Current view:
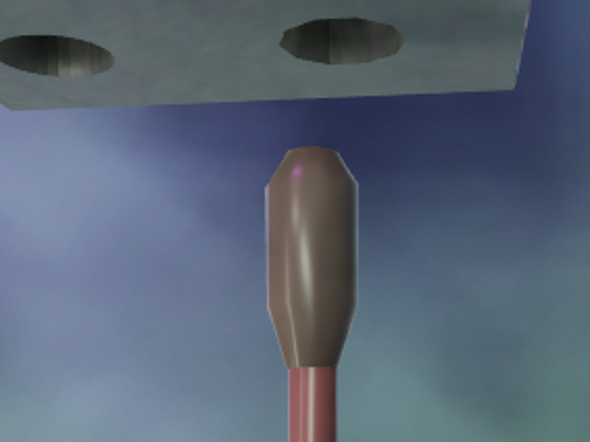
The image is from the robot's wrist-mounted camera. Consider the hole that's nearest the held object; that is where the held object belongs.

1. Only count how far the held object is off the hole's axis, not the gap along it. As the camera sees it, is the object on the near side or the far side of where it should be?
the near side
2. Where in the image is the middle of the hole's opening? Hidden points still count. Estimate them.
[342, 42]
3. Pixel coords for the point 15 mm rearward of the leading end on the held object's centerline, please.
[312, 316]
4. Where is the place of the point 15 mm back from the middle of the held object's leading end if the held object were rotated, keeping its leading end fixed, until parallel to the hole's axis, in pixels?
[311, 316]
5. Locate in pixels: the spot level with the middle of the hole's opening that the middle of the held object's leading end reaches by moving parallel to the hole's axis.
[311, 35]
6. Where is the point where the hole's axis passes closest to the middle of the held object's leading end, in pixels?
[341, 158]
